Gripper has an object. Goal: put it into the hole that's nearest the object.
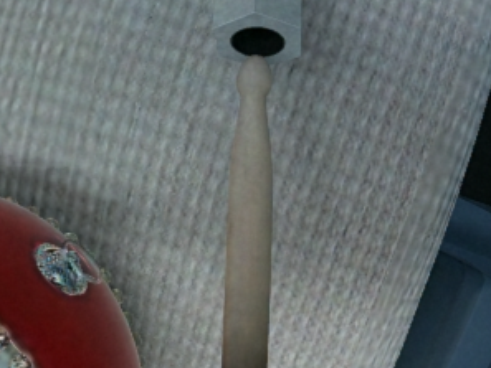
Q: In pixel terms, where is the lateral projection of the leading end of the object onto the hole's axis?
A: [257, 52]
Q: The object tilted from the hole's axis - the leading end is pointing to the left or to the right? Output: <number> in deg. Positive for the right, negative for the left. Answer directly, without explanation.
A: -1
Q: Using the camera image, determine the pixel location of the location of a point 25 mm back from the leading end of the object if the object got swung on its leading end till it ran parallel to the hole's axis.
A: [252, 111]
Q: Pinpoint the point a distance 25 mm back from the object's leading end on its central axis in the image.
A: [253, 111]
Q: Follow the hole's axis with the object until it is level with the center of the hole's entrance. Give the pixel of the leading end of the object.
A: [256, 47]
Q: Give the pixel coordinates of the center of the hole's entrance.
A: [257, 42]
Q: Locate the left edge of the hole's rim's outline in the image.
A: [232, 41]
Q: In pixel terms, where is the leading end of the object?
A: [256, 57]
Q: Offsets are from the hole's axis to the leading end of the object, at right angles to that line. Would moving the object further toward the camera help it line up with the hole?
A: Yes
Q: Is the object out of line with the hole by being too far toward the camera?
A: No
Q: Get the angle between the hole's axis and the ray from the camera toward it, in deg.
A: 52°
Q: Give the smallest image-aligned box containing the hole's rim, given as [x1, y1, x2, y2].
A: [232, 27, 283, 56]
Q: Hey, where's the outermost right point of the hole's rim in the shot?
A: [283, 44]
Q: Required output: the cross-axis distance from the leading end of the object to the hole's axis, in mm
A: 3.3 mm
